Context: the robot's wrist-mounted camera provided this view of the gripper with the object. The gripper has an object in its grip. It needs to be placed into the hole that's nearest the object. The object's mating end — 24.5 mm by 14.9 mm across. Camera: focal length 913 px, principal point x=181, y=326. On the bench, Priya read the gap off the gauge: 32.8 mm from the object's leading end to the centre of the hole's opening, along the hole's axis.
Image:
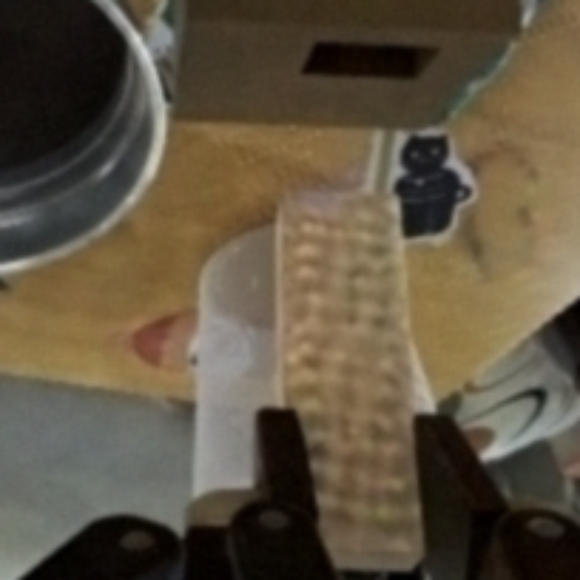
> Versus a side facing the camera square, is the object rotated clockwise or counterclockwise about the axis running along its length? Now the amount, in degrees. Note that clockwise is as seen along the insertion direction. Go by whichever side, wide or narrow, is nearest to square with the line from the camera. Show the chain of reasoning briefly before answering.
Across its leading end, its midline runs from x=278, y=209 to x=392, y=212
Square to the camera, that would run from x=278, y=214 to x=393, y=206
So it's rolled about 9° clockwise
Final answer: Clockwise, 9 degrees

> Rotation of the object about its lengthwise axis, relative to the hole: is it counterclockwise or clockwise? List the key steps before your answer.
Across its leading end, its midline runs from x=278, y=209 to x=392, y=212
Matched to the hole, that would run from x=279, y=206 to x=391, y=214
So it's rolled about 5° counterclockwise
Final answer: Counterclockwise

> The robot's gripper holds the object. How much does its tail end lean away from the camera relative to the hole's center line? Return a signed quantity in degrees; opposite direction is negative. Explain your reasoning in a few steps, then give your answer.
If it were straight, the object would be seen about 76° from end-on
It's seen about 56° from end-on
Its tail end leans 76 - 56 = 20° towards the camera, so its leading end points away from the camera
Final answer: -20

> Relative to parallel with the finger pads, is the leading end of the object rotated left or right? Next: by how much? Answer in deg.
Right, 1 degree

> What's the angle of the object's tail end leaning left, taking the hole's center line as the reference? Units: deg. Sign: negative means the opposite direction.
-2

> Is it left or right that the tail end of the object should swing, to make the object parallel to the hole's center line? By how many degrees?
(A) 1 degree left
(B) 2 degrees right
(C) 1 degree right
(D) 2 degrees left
D

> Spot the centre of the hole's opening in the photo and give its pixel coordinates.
x=368, y=61

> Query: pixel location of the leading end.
x=335, y=210

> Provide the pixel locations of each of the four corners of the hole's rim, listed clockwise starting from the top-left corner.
x=315, y=41, x=442, y=47, x=416, y=79, x=299, y=74

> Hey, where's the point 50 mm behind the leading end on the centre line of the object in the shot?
x=345, y=430

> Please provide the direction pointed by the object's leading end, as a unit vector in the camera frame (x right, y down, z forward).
[0.04, -0.89, 0.45]

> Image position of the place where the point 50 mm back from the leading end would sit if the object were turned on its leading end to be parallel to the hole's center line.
x=335, y=445

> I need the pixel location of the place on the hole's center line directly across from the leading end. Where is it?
x=369, y=209
